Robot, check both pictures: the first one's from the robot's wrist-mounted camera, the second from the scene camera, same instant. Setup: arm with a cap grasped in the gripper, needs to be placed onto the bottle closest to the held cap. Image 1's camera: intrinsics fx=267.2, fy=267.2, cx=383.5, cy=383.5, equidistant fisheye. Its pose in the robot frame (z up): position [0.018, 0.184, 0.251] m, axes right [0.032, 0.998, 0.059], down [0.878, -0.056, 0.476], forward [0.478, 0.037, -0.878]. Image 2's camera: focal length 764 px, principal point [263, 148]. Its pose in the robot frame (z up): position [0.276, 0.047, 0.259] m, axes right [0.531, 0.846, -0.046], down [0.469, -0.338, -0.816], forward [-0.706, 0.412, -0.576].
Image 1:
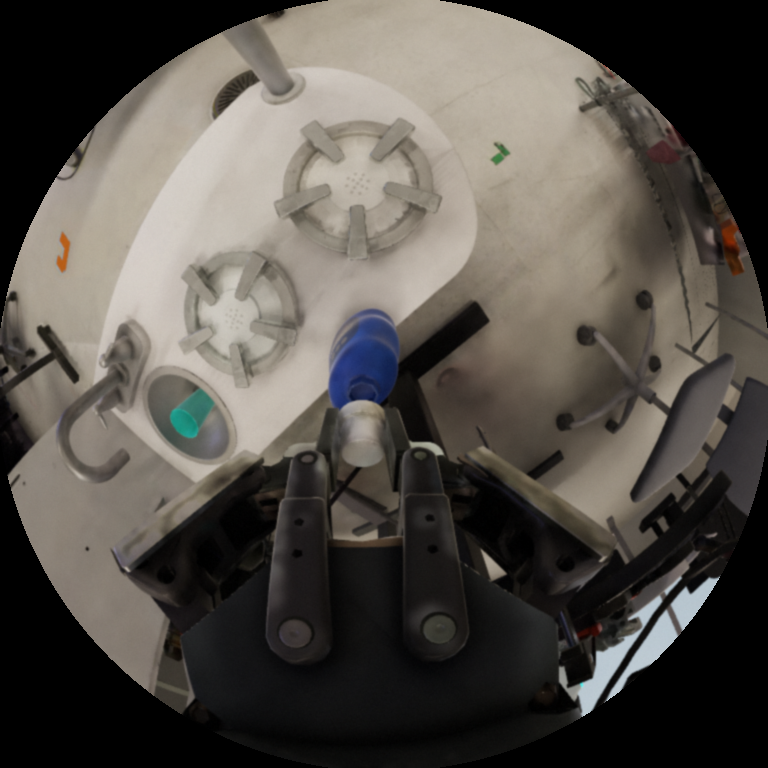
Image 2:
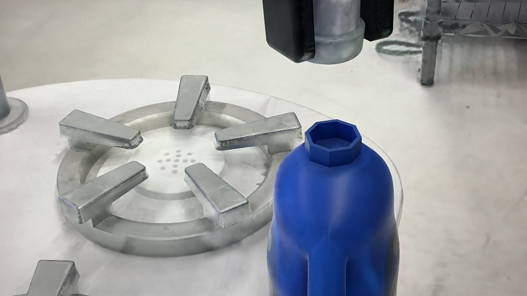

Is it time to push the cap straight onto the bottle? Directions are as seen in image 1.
Not yet. Tilt the cap's tail end 7° toward the camera, pivoting on its leading end. Move the cap 5.7 mm away from the camera. Then slide it straight on.
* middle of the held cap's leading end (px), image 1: [362, 418]
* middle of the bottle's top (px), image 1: [362, 395]
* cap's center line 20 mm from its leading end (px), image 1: [362, 449]
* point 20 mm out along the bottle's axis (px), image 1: [362, 414]
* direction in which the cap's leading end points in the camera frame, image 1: [-0.07, -0.58, 0.81]
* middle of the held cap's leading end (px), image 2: [324, 44]
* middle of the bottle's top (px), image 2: [332, 134]
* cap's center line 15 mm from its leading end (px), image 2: [328, 4]
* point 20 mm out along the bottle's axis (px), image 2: [333, 84]
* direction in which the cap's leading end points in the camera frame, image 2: [-0.02, 0.76, 0.65]
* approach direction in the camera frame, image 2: [0.05, 0.82, 0.58]
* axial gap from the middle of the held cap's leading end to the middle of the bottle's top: 32.1 mm
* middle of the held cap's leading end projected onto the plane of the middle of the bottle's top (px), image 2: [324, 126]
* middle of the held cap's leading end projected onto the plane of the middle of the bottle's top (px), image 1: [362, 387]
